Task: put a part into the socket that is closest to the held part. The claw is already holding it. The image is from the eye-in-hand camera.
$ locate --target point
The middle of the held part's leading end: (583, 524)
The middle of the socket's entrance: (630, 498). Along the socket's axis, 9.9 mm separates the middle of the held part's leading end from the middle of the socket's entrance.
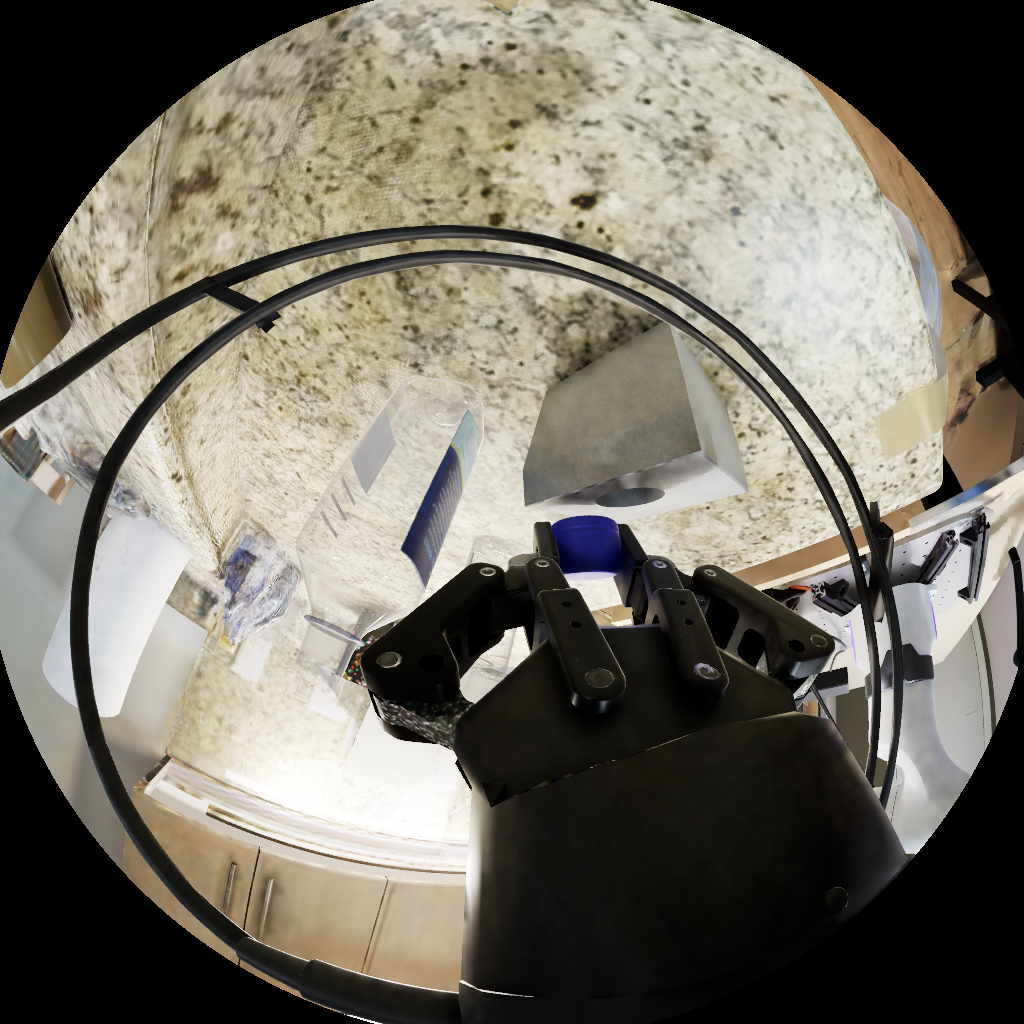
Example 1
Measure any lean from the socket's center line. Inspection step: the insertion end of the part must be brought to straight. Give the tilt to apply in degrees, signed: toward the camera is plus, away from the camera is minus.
5°
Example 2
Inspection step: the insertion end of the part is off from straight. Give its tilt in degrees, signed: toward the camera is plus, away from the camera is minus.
-5°
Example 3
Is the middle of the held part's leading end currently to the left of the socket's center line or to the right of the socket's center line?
left
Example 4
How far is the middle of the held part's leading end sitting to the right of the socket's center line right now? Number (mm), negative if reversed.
-22.1
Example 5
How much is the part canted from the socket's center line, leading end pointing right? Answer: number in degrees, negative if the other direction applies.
1
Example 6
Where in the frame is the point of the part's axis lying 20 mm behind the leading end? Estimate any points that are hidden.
(586, 569)
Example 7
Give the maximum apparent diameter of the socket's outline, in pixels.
70 px
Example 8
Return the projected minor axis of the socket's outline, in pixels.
18 px
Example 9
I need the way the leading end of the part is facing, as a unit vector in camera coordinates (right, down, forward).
[-0.01, -0.95, 0.32]
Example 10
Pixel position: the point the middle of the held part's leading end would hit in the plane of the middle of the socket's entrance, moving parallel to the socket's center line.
(581, 502)
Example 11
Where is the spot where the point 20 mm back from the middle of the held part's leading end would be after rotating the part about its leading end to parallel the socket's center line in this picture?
(587, 569)
